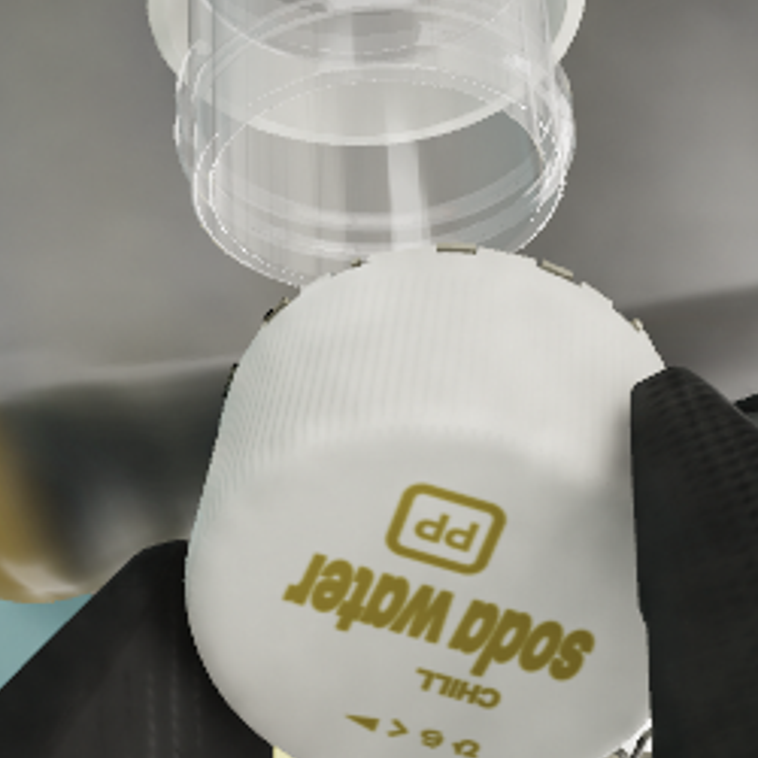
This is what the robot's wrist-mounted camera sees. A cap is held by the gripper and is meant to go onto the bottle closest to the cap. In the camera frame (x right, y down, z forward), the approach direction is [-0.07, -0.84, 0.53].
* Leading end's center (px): (453, 442)
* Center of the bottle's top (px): (378, 191)
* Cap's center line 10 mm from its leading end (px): (444, 538)
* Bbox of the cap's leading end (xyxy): [224, 241, 687, 620]
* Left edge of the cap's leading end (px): (222, 444)
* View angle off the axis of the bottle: 53°
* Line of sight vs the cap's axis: 36°
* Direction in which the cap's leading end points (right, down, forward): [0.07, -0.54, 0.84]
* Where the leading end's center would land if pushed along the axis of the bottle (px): (440, 271)

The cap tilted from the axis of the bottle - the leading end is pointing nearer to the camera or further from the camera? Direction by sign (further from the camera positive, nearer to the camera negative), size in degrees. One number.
25

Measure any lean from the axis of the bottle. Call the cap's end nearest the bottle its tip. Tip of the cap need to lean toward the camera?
Yes

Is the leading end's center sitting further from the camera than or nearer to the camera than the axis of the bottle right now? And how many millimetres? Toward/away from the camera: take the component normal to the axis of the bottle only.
Further, 10 mm

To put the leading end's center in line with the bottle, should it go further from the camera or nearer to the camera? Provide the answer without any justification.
Nearer

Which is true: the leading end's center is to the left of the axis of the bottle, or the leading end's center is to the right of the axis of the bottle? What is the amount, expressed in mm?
Right, 4 mm

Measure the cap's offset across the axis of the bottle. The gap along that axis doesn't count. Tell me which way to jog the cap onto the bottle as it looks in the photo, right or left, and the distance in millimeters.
Left, 4 millimeters

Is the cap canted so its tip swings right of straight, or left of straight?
Right

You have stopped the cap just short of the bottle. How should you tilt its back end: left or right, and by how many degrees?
Right, 7°
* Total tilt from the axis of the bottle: 26°
